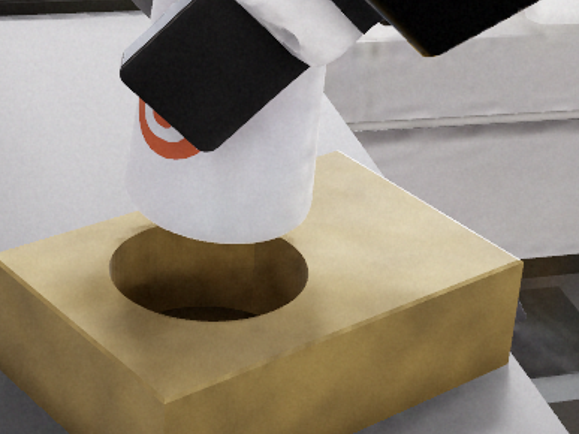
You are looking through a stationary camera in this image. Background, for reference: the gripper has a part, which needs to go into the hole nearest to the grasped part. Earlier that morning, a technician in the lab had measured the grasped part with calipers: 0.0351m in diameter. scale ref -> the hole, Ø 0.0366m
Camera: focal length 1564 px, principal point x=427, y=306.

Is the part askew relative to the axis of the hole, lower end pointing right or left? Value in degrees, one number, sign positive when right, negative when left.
-5

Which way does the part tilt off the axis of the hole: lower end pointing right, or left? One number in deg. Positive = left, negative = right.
5

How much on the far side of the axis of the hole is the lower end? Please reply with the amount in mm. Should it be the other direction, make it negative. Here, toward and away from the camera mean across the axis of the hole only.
12.4

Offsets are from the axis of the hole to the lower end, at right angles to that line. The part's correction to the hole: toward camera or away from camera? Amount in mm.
Toward camera, 12.4 mm.

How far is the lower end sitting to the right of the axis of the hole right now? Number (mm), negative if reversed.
1.0

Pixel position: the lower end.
x=217, y=201

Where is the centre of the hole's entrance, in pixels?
x=209, y=268

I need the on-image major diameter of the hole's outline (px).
199 px

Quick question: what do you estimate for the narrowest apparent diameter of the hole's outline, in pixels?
101 px

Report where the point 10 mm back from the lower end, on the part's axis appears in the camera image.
x=223, y=154

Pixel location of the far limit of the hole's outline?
x=211, y=220

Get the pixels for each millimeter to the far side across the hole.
2.8

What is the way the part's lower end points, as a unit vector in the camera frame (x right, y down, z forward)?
[-0.19, 0.83, 0.52]

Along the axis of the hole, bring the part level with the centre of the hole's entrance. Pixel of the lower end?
x=216, y=235

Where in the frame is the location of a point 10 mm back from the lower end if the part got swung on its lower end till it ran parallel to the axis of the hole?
x=218, y=154

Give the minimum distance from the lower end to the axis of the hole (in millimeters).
12.5 mm
